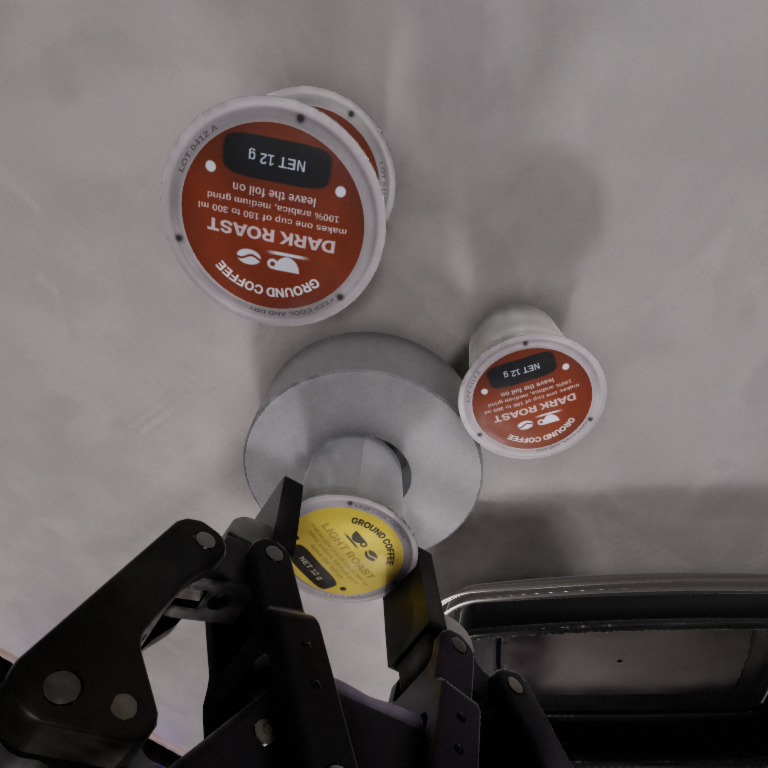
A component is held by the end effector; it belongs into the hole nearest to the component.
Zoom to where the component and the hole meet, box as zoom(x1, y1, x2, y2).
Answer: zoom(250, 370, 490, 610)
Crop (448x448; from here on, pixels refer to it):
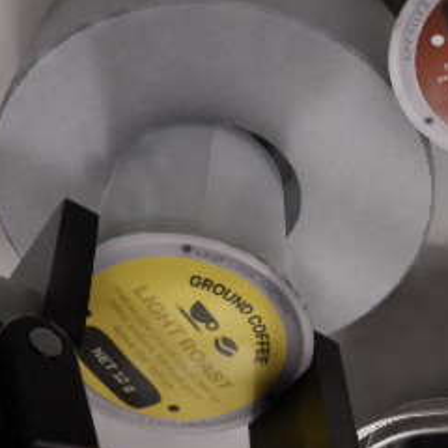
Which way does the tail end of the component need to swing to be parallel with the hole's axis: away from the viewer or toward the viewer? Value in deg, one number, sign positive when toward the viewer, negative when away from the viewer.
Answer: 0.1
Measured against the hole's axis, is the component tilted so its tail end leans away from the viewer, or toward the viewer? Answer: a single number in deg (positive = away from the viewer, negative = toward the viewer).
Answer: 0.1
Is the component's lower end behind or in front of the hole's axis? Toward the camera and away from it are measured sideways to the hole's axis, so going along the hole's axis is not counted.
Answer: In front
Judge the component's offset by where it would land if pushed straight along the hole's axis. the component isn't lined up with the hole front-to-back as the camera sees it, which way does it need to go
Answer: back, away from the camera
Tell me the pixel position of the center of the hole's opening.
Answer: x=209, y=197
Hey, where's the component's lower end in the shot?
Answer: x=198, y=186
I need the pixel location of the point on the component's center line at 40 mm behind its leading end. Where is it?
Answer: x=176, y=322
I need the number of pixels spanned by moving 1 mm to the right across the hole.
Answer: 4.5
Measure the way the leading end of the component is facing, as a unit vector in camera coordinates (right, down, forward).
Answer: [0.05, -0.50, 0.87]
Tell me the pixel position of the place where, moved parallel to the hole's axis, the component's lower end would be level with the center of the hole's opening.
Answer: x=198, y=184
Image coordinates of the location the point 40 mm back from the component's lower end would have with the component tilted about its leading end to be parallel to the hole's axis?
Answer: x=175, y=321
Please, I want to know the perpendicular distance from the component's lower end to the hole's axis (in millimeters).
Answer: 4.1 mm
